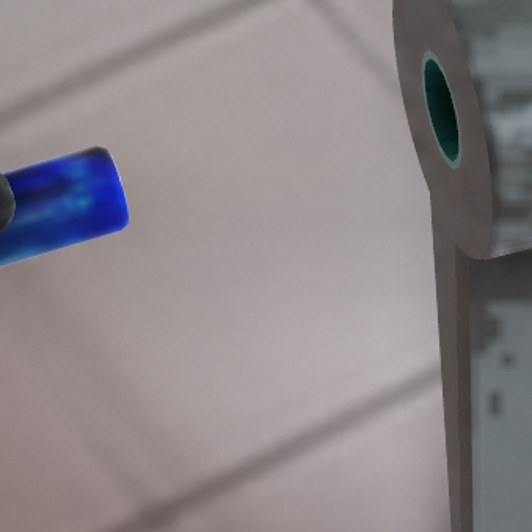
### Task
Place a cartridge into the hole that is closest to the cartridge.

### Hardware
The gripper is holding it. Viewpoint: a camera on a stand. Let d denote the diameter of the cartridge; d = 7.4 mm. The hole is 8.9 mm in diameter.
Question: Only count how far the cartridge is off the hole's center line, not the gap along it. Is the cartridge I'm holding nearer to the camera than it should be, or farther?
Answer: It's nearer than it should be.
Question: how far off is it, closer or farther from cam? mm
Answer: closer, 8.9 mm
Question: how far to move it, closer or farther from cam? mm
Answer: farther, 8.9 mm
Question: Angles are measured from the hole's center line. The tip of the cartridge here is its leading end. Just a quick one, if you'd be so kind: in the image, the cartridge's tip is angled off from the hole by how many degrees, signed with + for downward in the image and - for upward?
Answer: -3°
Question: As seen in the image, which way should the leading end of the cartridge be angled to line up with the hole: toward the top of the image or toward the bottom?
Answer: bottom
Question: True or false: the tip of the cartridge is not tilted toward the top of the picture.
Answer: False
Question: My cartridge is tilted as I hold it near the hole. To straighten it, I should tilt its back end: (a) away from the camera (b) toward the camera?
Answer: b
